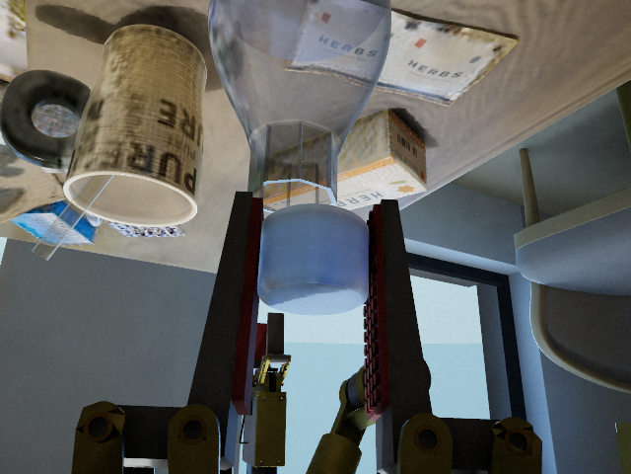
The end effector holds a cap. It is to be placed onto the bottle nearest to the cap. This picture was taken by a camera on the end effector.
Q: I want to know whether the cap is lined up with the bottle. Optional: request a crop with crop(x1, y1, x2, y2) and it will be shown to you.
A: crop(200, 120, 410, 330)
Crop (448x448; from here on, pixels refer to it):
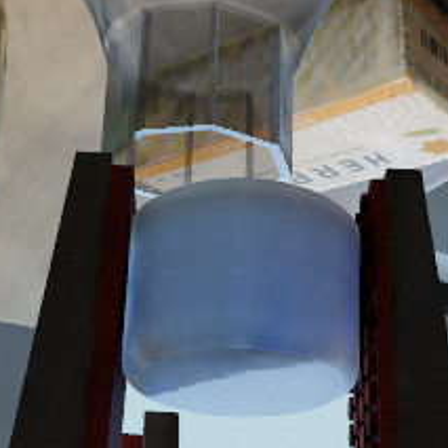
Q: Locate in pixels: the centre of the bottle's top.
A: (197, 169)
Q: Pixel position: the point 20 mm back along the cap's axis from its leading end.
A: (240, 367)
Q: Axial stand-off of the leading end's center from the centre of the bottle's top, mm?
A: 7.4 mm
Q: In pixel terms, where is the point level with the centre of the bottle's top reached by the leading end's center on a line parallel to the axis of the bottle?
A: (245, 183)
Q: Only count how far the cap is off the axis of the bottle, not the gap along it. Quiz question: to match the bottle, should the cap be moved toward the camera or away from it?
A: Toward it
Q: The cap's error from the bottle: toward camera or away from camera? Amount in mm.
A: Away from camera, 4.1 mm.
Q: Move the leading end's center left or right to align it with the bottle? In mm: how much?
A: left, 6.8 mm
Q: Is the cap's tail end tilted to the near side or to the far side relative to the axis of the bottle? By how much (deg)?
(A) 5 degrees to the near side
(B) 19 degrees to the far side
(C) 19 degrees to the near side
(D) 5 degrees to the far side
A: A
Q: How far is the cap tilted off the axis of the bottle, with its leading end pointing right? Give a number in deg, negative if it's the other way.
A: 0
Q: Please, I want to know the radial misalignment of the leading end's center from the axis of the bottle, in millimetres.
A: 8.0 mm
